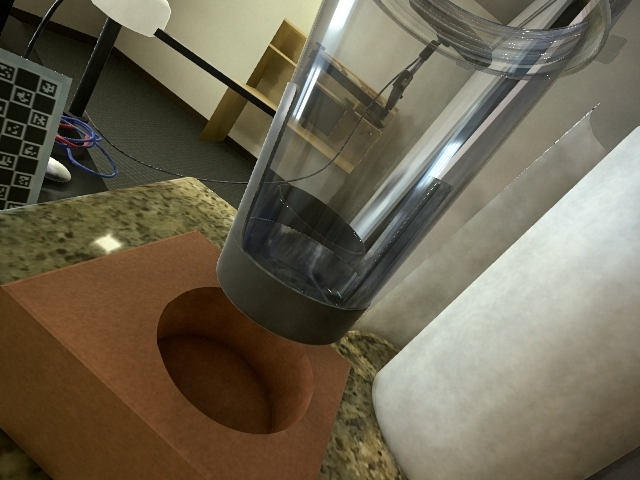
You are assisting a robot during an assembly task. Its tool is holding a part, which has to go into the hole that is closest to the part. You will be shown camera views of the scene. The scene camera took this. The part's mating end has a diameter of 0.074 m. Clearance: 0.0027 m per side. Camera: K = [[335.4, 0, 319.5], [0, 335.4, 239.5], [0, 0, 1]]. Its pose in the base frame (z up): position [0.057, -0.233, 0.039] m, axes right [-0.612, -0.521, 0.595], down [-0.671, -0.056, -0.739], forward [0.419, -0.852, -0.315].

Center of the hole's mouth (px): (244, 348)
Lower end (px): (282, 296)
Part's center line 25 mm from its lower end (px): (307, 253)
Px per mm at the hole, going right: 2.1
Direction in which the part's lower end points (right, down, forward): [-0.50, 0.83, 0.26]
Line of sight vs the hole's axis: 50°
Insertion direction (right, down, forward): [-0.60, 0.74, 0.31]
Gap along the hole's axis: 27.0 mm
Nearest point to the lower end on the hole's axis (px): (276, 309)
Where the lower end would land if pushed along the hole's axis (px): (252, 332)
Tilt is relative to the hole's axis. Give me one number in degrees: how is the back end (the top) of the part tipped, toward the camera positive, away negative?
-3°
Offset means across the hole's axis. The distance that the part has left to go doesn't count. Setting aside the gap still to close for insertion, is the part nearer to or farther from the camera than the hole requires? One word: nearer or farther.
farther
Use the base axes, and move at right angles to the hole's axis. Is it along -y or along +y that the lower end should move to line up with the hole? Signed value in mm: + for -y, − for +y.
-10.9
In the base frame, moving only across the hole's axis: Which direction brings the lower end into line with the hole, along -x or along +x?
-x
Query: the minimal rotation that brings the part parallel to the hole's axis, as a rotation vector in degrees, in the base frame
[1, -8, 0]
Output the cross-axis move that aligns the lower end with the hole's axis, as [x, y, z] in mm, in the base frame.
[-7.0, 10.9, 0.0]
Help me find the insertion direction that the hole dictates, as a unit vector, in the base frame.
[0.00, 0.00, -1.00]
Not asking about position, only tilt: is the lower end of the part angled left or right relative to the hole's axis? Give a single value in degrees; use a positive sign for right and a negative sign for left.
8
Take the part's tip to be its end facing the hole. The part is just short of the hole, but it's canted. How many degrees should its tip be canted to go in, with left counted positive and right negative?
+8°
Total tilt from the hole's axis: 8°
